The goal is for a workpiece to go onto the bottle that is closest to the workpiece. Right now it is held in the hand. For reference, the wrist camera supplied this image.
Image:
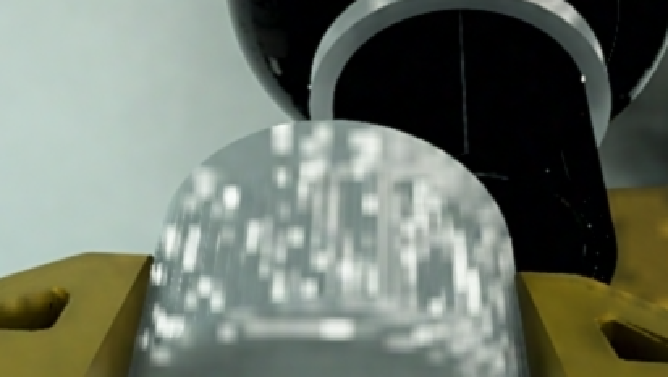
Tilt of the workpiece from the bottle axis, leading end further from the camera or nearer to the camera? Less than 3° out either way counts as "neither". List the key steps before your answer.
Leading end at (333, 263)
10 mm back along its center line: (329, 361)
If it were straight, that would be at (329, 372)
The difference has a component of 9.9 px nearer to the camera
At about 9.23 px/mm, that's 9.9 / 9.23 = 1.1 mm
Its tail end leans asin(1.1 / 10) = 6° that way, so its leading end points further from the camera
So: Further

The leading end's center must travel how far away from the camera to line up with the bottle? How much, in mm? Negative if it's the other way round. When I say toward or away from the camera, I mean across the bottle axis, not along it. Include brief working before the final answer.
Leading end at (333, 263), bottle at (470, 259)
Gap along the axis ≈ 3.6 mm
Pushed straight on, it lands at (334, 228)
Its miss has a component of 31.3 px nearer to the camera
Scale that way ≈ 8.76 px/mm
Offset = 31.3 / 8.76 = 3.6 mm
So: 3.6

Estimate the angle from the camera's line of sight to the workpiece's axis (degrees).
42
